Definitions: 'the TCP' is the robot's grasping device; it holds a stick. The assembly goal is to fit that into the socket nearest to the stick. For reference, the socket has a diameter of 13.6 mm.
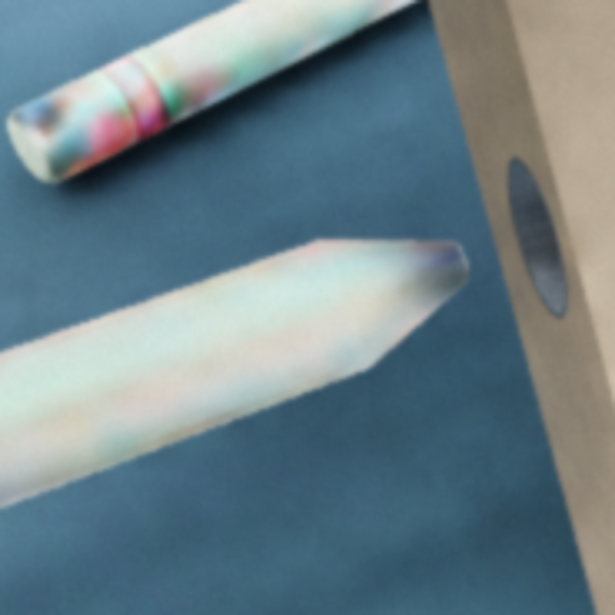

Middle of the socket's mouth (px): (536, 238)
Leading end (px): (463, 260)
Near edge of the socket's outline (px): (554, 233)
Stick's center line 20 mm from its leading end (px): (246, 340)
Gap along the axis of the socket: 0.64 cm
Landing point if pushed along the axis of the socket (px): (530, 240)
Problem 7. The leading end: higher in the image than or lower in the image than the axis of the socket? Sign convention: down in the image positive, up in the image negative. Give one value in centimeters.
0.01
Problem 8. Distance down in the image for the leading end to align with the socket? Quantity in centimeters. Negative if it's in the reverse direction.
-0.01
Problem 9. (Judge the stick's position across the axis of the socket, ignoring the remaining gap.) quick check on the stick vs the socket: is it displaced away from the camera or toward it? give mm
away from the camera, 2.5 mm
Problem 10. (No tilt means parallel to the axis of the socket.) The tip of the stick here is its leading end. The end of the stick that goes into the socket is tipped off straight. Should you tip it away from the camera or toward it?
away
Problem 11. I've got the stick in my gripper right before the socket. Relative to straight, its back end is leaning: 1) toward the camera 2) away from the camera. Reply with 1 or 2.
2
